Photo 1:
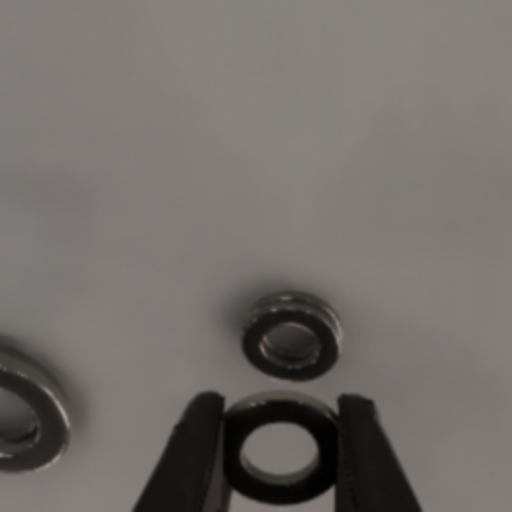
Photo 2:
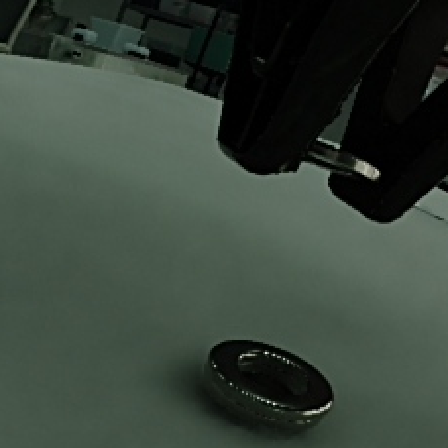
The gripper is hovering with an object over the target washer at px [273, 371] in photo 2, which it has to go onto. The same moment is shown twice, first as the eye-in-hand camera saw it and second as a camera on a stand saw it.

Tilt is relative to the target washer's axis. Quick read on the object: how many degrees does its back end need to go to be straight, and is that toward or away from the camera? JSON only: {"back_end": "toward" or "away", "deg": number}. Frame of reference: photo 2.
{"back_end": "toward", "deg": 9}
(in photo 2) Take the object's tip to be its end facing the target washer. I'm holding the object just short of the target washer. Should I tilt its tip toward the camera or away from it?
Away from the camera.
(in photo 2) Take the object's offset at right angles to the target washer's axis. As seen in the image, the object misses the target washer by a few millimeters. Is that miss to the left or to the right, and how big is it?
To the left, 5.8 mm
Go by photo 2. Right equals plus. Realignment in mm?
5.8 mm
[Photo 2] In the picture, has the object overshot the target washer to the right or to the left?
It has overshot to the left.
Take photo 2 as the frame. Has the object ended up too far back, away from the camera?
Yes
